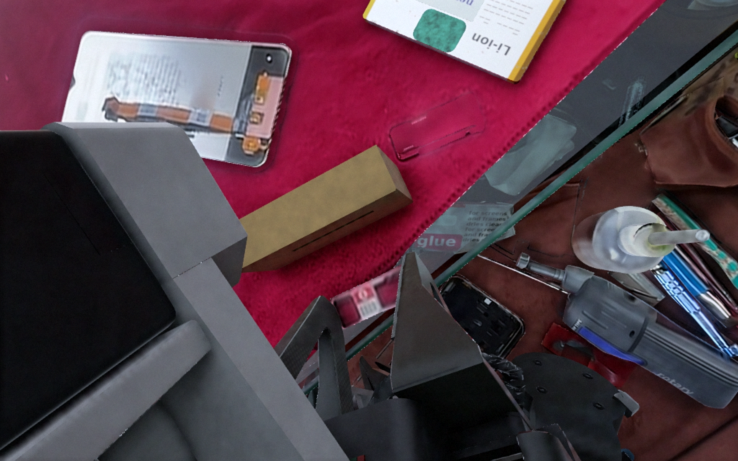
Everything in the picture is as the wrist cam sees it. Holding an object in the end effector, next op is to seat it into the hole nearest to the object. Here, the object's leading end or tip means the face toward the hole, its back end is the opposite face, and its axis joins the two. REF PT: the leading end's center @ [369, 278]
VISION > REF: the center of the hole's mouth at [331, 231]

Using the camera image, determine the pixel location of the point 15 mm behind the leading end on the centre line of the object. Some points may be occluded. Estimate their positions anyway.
[383, 310]
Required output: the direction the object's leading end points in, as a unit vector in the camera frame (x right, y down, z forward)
[-0.41, -0.90, 0.15]
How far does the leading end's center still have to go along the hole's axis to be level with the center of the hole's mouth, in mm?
27.2 mm
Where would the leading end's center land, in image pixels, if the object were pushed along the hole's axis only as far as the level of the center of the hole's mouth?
[345, 222]
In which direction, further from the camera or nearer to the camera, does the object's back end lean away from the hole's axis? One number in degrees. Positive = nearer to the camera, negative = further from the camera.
-1
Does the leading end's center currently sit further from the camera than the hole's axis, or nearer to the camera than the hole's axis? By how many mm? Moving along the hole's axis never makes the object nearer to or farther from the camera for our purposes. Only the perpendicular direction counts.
Can't tell exactly from this view: probably between 12.0 mm nearer and 2.0 mm nearer. I'd look again from closer, or from another side.
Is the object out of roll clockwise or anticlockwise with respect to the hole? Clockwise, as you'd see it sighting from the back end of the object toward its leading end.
anticlockwise
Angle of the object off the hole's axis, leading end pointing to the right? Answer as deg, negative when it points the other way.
-1
